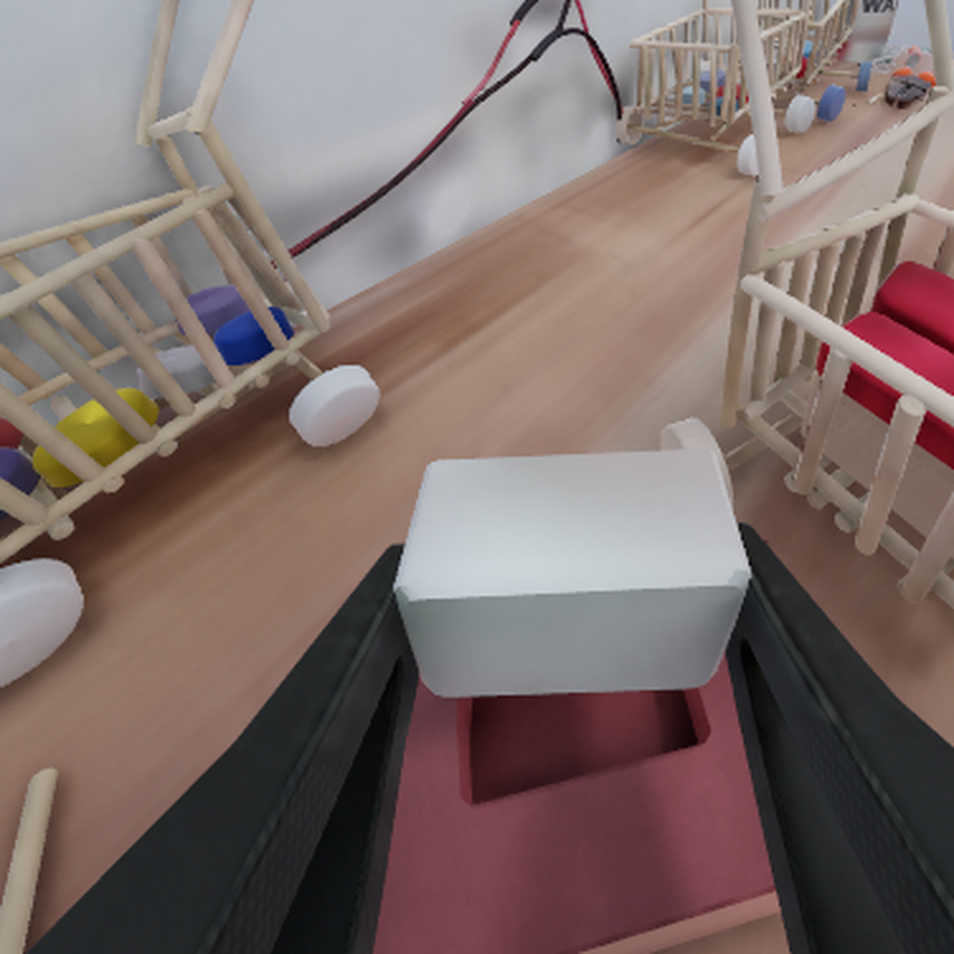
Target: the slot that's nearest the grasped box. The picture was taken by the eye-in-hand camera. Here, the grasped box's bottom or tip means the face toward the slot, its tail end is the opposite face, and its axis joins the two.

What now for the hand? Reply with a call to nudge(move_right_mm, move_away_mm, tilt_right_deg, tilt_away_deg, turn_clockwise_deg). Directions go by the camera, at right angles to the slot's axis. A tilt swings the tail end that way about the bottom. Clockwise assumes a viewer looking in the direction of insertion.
nudge(-0.2, 0.1, 0, -4, -9)
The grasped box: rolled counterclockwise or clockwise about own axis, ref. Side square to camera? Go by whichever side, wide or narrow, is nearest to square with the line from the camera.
Clockwise
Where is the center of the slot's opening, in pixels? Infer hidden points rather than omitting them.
(579, 701)
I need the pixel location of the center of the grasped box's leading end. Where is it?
(573, 623)
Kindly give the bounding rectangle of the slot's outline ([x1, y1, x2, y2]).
[456, 614, 714, 809]
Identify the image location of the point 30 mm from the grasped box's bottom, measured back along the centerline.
(566, 519)
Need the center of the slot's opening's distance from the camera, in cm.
15.5 cm
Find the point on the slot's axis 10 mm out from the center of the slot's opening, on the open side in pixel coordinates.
(577, 681)
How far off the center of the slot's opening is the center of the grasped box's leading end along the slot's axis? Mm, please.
35.6 mm
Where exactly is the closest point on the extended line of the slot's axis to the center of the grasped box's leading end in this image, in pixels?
(572, 623)
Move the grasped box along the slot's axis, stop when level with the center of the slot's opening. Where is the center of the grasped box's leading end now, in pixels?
(580, 701)
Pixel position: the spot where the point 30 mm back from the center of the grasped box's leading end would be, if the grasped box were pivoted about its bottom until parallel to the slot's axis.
(565, 531)
